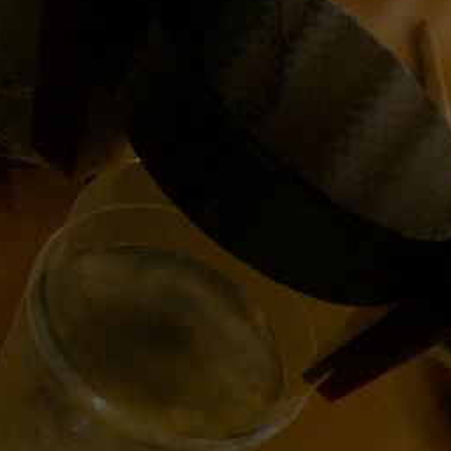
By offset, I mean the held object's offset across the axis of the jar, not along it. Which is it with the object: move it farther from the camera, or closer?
Move it closer to the camera, 9 mm.

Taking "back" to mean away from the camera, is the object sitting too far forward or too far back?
too far back

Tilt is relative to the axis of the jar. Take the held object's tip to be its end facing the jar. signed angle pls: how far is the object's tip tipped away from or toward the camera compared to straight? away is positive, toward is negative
-4°

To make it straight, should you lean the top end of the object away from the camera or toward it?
toward

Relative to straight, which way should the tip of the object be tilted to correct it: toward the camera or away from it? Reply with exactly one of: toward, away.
away
